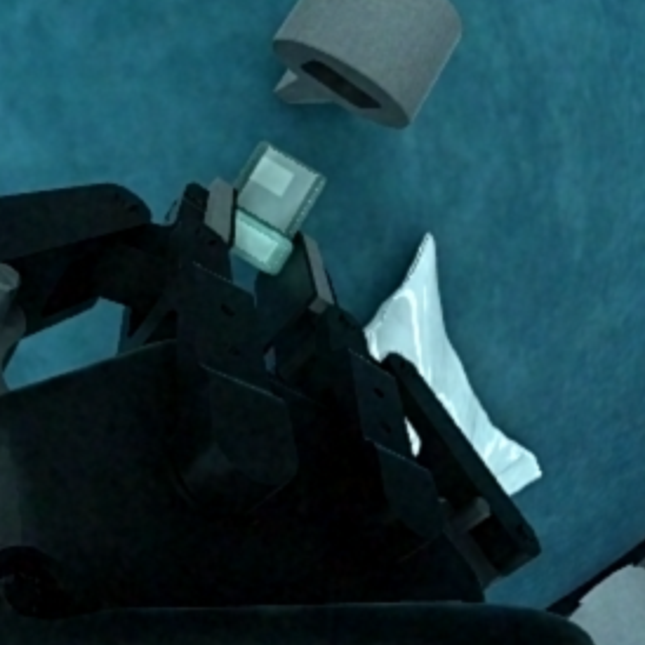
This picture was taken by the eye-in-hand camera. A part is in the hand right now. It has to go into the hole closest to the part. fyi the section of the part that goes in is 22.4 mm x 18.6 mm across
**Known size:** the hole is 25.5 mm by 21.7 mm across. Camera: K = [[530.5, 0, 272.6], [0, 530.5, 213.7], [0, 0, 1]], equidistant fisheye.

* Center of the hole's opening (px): (339, 85)
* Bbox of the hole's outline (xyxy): [297, 58, 385, 109]
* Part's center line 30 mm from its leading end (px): (241, 248)
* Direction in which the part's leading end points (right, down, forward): [0.51, -0.86, 0.05]
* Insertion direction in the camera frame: [0.52, -0.85, -0.02]
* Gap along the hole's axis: 28.1 mm
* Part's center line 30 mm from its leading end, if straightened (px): (241, 247)
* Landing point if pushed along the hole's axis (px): (341, 84)

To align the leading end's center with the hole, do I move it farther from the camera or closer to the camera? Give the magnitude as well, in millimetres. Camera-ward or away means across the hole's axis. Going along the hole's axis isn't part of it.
Can't tell exactly from this view: probably between 3.0 mm closer and 10.0 mm farther. A closer look or another angle would help.

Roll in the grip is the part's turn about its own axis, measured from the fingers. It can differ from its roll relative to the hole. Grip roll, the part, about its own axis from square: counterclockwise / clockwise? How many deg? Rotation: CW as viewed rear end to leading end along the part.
Counterclockwise, 16 deg

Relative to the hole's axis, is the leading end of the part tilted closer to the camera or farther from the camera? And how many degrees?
Farther, 4 deg

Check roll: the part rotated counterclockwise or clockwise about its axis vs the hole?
Counterclockwise
